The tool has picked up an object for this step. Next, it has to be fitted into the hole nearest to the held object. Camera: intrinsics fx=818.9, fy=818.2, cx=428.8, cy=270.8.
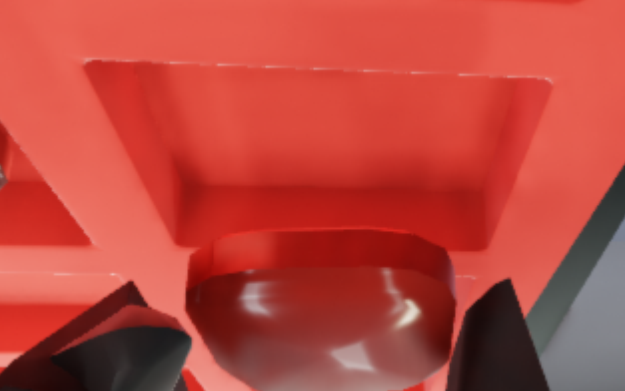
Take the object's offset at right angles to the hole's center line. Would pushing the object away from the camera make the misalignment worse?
Yes
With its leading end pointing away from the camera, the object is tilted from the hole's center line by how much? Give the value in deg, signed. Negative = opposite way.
6
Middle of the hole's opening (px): (331, 180)
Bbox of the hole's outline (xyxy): [78, 62, 564, 252]
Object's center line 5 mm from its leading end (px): (328, 322)
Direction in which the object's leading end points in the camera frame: [-0.04, -0.89, 0.45]
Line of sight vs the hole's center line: 63°
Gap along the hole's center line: 15.0 mm
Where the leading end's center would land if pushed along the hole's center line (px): (329, 189)
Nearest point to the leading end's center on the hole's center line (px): (331, 281)
